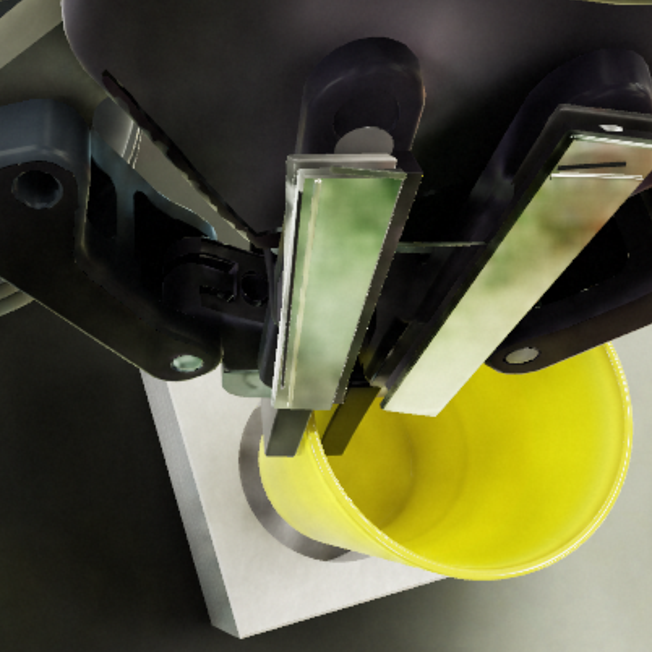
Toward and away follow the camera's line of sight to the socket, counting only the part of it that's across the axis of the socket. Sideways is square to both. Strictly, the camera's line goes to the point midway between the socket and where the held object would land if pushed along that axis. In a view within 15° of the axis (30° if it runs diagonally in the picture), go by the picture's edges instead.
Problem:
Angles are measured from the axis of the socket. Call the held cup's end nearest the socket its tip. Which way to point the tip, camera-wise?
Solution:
Away from the camera.
